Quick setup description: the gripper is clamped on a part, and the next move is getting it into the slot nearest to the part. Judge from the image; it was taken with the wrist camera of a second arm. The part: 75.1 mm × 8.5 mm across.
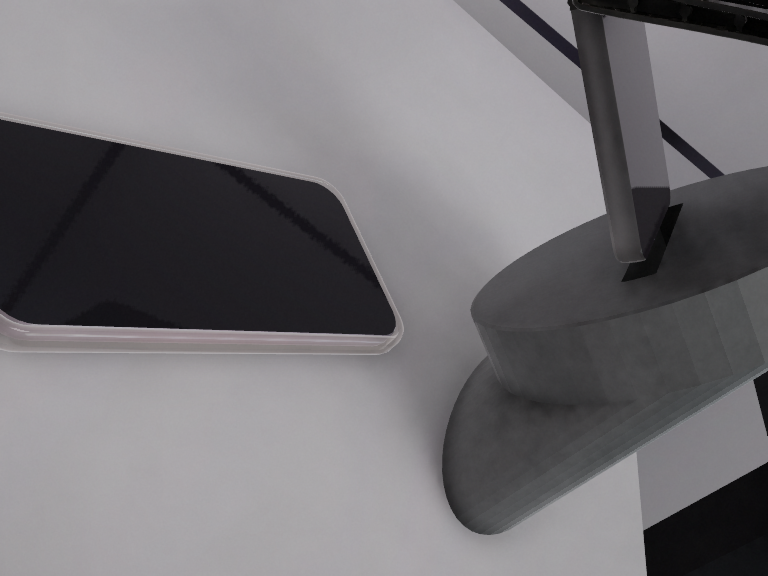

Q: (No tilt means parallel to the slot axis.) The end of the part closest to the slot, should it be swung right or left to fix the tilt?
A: It should be swung right.

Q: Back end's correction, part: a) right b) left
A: b

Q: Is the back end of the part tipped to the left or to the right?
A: right

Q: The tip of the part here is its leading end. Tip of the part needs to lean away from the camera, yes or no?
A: No

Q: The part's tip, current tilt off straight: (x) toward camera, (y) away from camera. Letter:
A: y

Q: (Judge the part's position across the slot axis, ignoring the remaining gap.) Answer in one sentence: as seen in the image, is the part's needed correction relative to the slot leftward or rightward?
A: Its needed correction is rightward.

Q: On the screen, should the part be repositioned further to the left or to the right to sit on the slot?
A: It should be repositioned further to the right.
